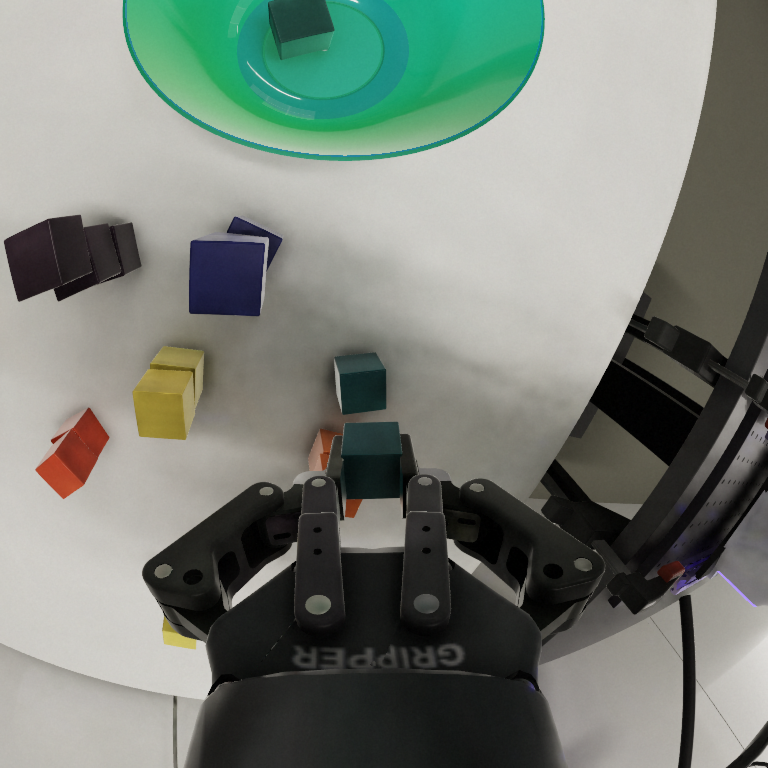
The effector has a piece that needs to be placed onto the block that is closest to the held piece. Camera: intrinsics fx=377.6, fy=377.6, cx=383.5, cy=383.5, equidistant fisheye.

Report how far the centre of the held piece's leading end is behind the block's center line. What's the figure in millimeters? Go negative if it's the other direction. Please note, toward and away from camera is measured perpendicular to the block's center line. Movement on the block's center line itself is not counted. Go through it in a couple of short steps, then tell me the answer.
Leading end at (372, 443), block at (364, 392)
Gap along the axis ≈ 34.2 mm
Pushed straight on, it lands at (359, 408)
Its miss has a component of 12.7 px away from the viewer
Scale that way ≈ 1.55 px/mm
Offset = 12.7 / 1.55 = 8.2 mm
So: 8.2
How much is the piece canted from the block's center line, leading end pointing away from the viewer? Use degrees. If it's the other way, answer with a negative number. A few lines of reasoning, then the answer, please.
Leading end at (372, 443)
20 mm back along its center line: (372, 470)
If it were straight, that would be at (381, 469)
The difference has a component of 2.4 px toward the viewer
At about 1.69 px/mm, that's 2.4 / 1.69 = 1.4 mm
Its back end leans asin(1.4 / 20) = 4° that way, so its leading end points away from the viewer
So: 4
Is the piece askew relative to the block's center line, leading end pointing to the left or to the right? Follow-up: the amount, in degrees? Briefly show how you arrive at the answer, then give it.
Leading end at (372, 443)
20 mm back along its center line: (372, 470)
If it were straight, that would be at (381, 469)
The difference has a component of 8.9 px to the left
At about 2.28 px/mm, that's 8.9 / 2.28 = 3.9 mm
Its back end leans asin(3.9 / 20) = 11° that way, so its leading end points to the right
So: Right, 11°
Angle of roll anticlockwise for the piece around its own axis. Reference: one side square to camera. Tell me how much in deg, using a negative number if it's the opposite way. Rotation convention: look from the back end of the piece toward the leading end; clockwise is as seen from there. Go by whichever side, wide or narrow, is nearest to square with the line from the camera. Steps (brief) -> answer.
Across its leading end, its midline runs from (345, 444) to (398, 443)
Square to the camera, that would run from (345, 443) to (398, 443)
So it's rolled about 1° anticlockwise
So: 1
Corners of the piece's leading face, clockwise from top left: (344, 422), (398, 420), (398, 463), (347, 465)
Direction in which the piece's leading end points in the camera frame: [-0.03, -0.45, 0.89]
